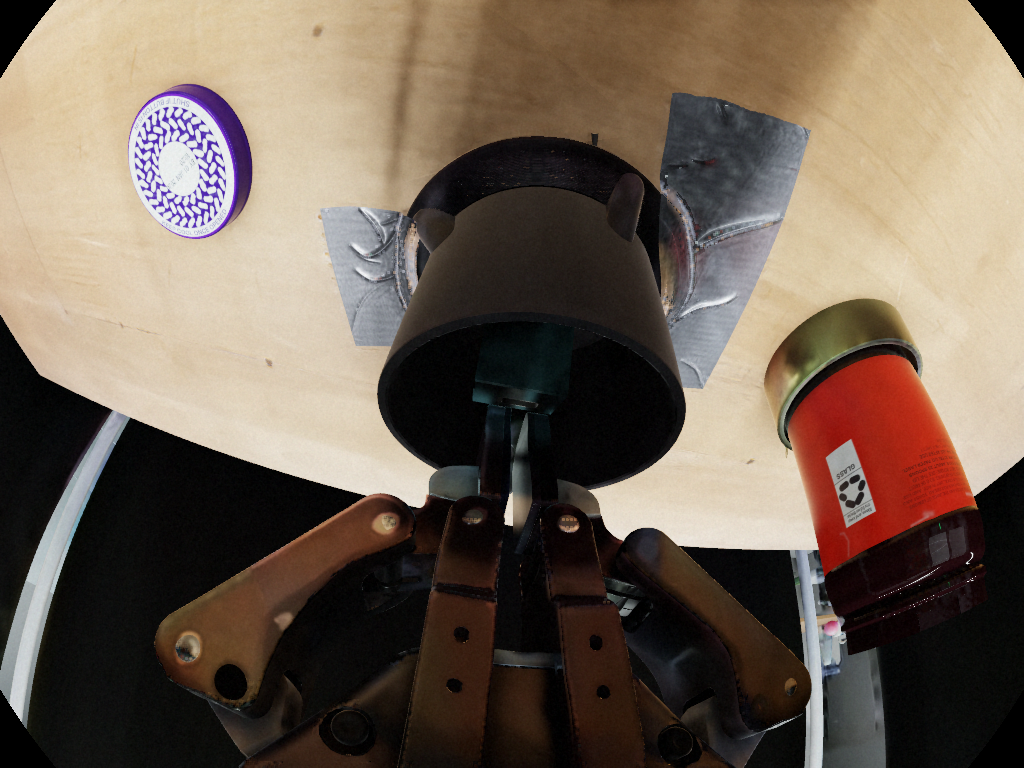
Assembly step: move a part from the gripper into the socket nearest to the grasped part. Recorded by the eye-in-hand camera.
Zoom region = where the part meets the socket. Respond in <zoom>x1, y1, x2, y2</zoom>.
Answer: <zoom>460, 350, 560, 450</zoom>
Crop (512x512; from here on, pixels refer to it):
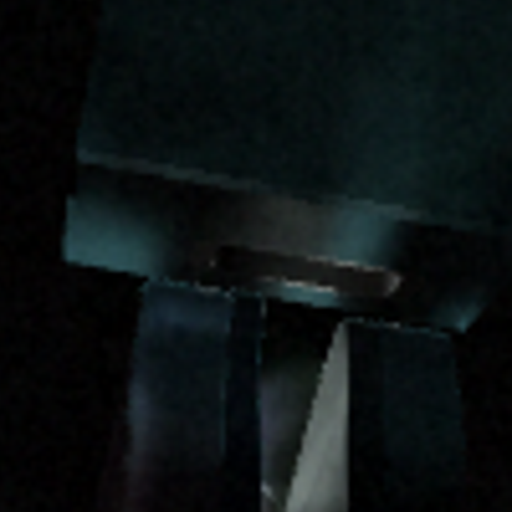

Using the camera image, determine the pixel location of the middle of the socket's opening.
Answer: [305, 271]

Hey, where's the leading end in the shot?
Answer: [265, 324]

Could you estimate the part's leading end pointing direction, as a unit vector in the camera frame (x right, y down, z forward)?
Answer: [0.13, -0.94, 0.32]

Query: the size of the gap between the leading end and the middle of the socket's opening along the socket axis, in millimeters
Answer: 1.4 mm

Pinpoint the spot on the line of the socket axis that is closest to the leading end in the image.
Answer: [302, 294]

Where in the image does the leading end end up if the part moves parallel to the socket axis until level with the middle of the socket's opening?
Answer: [268, 302]

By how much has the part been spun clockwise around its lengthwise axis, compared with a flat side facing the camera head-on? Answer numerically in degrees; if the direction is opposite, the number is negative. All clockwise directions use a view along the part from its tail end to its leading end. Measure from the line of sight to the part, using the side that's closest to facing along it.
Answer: 19

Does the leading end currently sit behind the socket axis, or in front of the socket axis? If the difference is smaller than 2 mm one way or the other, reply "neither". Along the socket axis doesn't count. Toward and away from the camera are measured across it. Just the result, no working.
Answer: behind

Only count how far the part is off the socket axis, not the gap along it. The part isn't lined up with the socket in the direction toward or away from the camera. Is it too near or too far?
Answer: Too far

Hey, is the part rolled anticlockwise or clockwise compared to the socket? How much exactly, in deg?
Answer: clockwise, 14°
